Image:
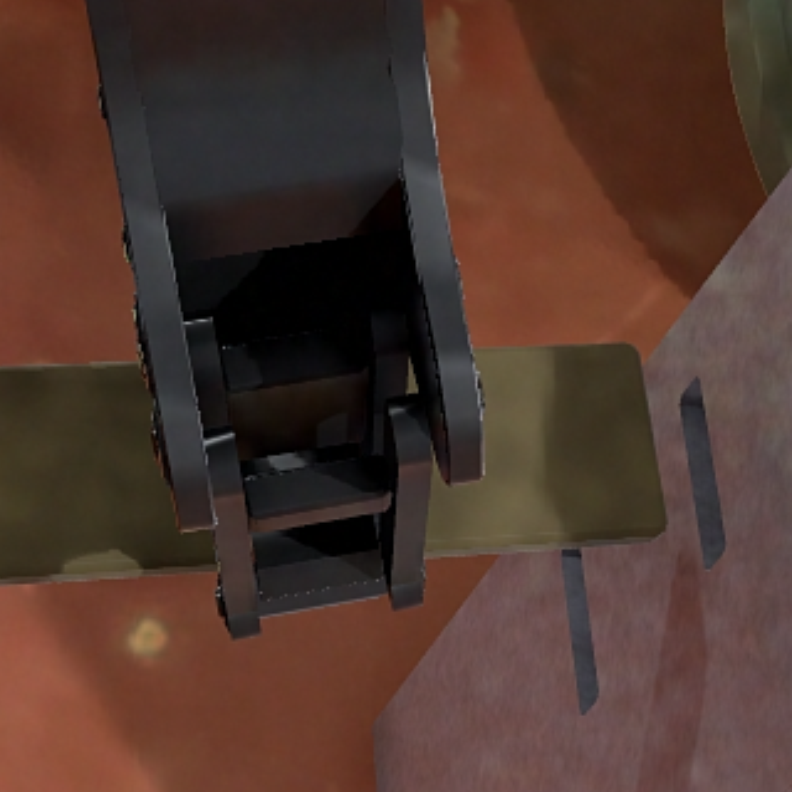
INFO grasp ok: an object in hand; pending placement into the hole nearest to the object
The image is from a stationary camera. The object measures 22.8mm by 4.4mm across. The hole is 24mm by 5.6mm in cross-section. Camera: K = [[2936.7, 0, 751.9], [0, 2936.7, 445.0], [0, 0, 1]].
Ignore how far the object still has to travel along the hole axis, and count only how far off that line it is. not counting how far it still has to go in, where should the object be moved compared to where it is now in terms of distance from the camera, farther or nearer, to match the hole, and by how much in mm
farther, 3.4 mm

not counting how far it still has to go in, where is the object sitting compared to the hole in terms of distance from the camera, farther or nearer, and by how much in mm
nearer, 3.4 mm

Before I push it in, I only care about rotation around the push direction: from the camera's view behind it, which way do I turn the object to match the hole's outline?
Counterclockwise

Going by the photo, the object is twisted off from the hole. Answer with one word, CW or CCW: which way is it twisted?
CW

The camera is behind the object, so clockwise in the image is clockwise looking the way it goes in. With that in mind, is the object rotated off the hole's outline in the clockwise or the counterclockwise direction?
It's rotated off in the clockwise direction.

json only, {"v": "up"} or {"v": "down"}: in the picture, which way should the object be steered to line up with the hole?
{"v": "down"}

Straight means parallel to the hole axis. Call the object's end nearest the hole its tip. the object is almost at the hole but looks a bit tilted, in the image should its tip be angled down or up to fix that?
its tip should be angled down.

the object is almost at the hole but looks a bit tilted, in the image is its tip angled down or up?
its tip is angled up.

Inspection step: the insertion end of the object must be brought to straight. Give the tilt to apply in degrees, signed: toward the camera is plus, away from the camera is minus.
-4°

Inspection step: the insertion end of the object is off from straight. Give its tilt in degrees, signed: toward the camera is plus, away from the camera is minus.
4°

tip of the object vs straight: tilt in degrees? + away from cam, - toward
-4°

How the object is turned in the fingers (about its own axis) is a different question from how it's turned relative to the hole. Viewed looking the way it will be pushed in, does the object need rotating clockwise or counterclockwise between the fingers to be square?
counterclockwise
